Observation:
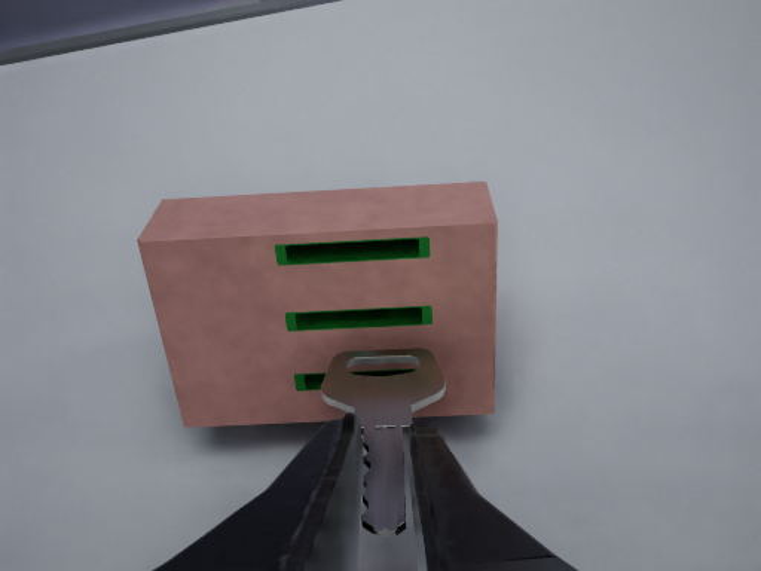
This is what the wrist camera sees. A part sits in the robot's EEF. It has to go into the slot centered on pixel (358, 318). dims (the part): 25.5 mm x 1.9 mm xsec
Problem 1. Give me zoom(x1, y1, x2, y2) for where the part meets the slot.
zoom(220, 200, 580, 560)
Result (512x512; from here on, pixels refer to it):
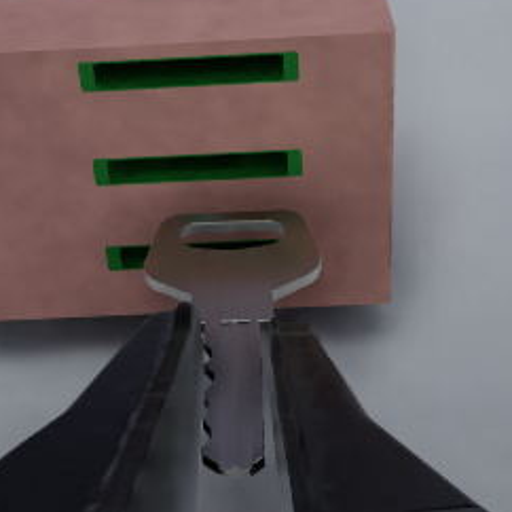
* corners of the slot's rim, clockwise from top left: (106, 160), (287, 151), (288, 174), (109, 183)
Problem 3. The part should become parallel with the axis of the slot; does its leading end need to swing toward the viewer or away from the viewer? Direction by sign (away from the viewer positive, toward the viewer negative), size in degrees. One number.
-0.3
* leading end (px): (232, 216)
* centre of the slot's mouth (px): (197, 167)
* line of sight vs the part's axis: 35.2°
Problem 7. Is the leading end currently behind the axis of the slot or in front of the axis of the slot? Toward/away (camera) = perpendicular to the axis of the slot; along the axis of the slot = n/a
behind
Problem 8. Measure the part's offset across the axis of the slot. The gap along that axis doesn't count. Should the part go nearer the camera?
Yes
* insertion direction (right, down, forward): [0.01, -0.51, 0.86]
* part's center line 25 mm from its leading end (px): (232, 325)
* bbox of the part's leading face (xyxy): [164, 208, 299, 224]
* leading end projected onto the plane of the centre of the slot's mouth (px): (232, 197)
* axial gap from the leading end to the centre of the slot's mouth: 5.0 mm
